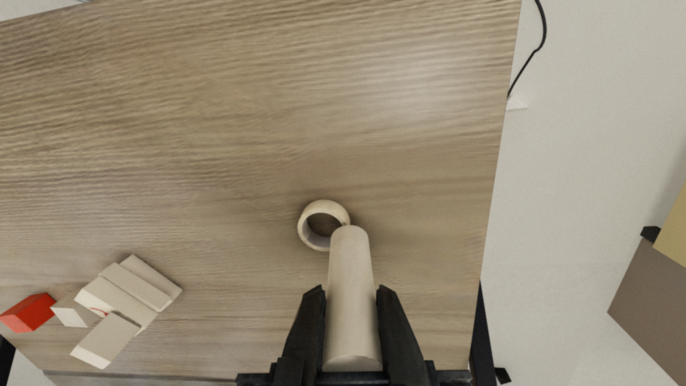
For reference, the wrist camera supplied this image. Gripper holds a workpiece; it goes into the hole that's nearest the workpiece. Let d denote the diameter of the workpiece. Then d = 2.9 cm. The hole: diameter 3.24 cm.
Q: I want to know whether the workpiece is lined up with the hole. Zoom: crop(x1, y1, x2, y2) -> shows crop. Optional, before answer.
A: crop(270, 156, 500, 386)
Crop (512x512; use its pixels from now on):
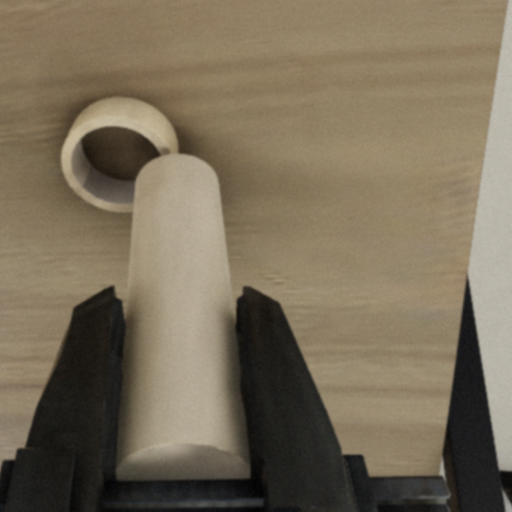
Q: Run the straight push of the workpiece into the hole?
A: No. Tilt the workpiece's tail end 7° left and 3° towards the camera, pivoting on its leading end. Move the workpiece 22.0 mm left. Then guide it straight in.
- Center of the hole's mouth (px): (117, 166)
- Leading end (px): (176, 186)
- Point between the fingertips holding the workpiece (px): (179, 312)
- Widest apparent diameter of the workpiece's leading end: 83 px
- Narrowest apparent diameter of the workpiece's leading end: 63 px
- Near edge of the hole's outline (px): (124, 127)
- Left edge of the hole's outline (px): (71, 156)
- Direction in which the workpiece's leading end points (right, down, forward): [0.01, -0.51, 0.86]
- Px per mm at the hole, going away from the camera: 2.3
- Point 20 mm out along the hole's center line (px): (105, 202)
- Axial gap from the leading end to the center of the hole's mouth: 2.5 mm
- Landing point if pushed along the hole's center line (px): (177, 182)
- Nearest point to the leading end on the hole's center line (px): (115, 170)
